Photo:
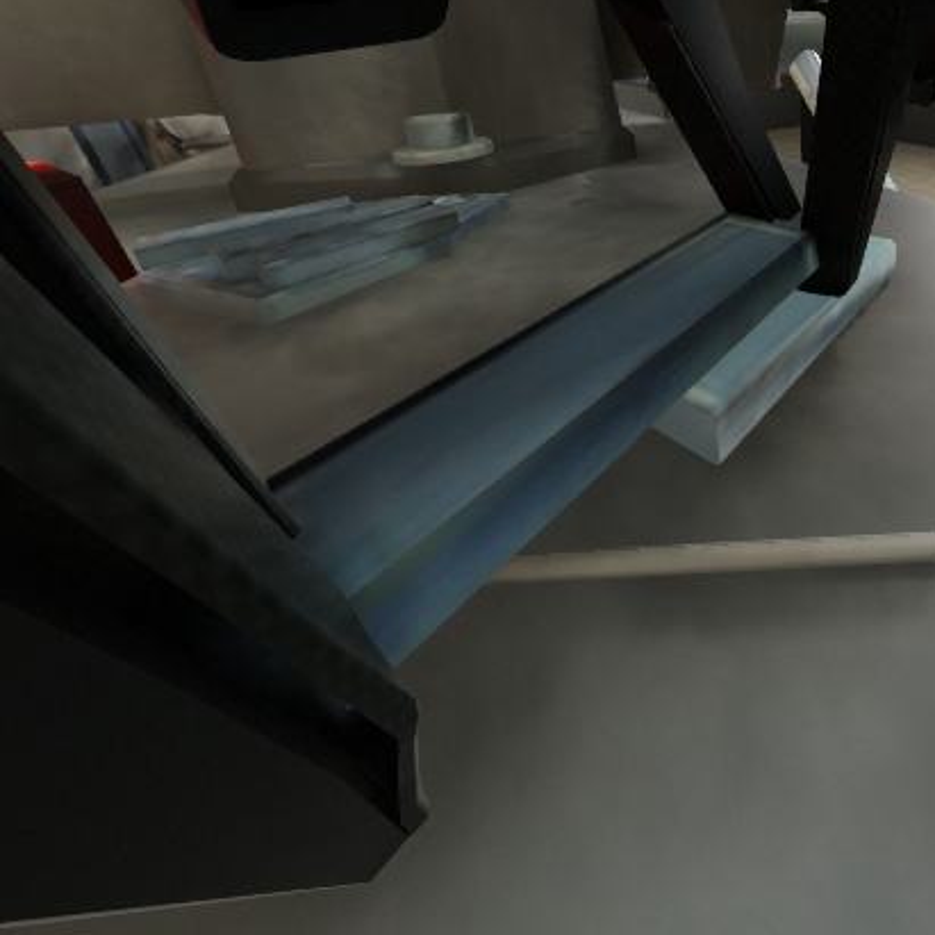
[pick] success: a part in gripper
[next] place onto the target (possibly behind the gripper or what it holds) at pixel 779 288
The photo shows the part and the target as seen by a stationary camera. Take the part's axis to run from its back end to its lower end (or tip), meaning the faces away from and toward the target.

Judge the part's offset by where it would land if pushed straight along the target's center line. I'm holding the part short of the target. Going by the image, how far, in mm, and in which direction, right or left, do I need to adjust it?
21.6 mm, right

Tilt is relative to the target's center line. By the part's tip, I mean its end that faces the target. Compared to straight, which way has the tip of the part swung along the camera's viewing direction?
Away from the camera

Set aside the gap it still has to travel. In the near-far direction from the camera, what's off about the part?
It's too near the camera.

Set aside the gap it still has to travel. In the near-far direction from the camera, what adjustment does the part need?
Move it farther from the camera.

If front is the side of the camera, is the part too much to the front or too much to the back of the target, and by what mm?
Too much to the front, 22.7 mm.

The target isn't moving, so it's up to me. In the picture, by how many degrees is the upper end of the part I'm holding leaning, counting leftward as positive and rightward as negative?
3.3°

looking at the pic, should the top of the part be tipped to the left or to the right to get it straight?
right
